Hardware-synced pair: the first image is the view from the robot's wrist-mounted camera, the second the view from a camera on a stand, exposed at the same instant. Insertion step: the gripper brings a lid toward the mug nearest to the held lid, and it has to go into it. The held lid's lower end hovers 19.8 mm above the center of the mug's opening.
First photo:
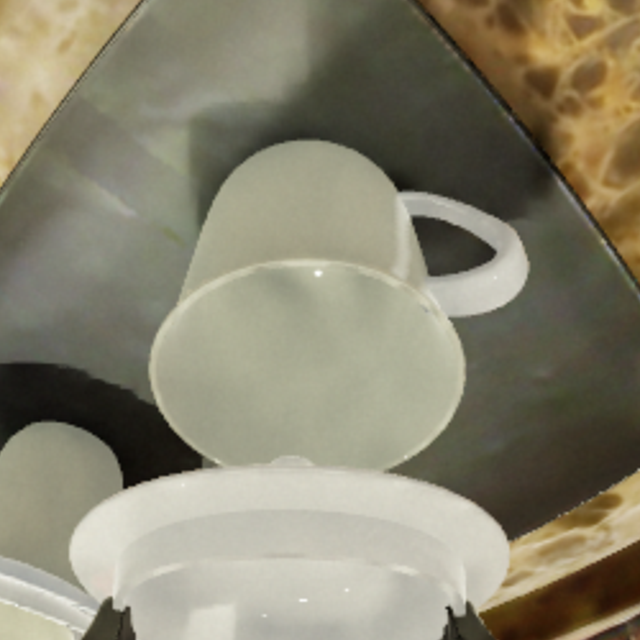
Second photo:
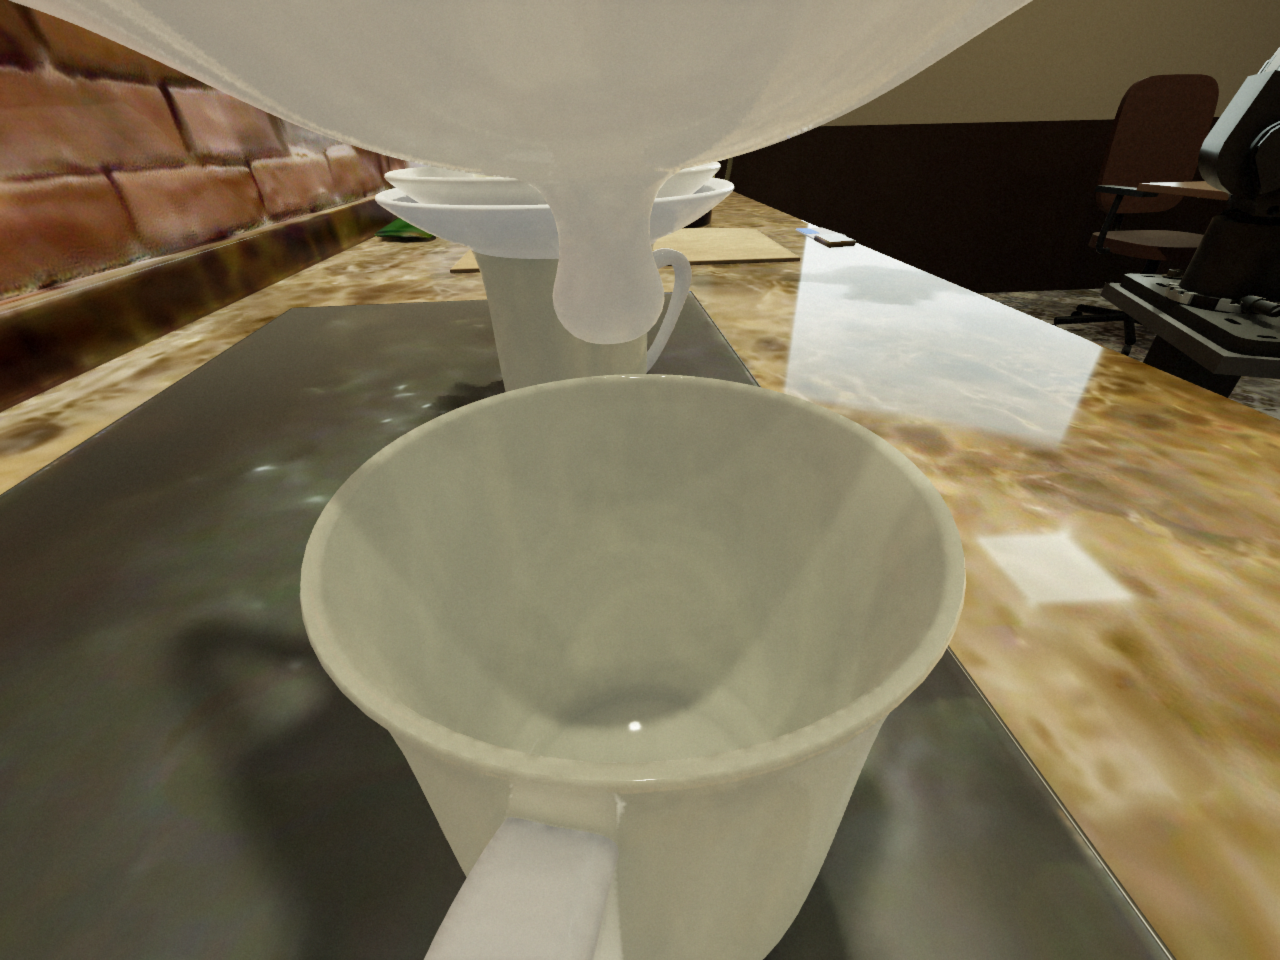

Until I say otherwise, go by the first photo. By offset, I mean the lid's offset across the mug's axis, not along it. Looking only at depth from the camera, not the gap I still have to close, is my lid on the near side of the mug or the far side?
It's on the far side.
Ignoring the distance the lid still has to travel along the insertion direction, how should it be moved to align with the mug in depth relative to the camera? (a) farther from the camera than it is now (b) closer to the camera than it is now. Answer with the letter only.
b
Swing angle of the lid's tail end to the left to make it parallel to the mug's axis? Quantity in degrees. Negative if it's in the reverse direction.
+1
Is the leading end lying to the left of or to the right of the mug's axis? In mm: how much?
left, 3.6 mm
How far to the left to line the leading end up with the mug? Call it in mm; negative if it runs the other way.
-3.6
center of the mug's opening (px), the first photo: (307, 393)
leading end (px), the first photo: (291, 463)
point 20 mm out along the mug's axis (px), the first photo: (306, 450)
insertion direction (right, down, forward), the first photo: [0.04, -0.55, 0.83]
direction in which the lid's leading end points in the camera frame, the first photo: [0.02, -0.56, 0.83]
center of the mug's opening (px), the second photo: (632, 484)
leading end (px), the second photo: (611, 338)
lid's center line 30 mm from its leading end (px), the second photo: (592, 67)
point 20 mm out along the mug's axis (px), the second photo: (627, 353)
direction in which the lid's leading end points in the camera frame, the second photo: [0.04, 0.84, 0.55]
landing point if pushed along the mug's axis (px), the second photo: (617, 461)
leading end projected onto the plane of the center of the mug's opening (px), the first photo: (293, 408)
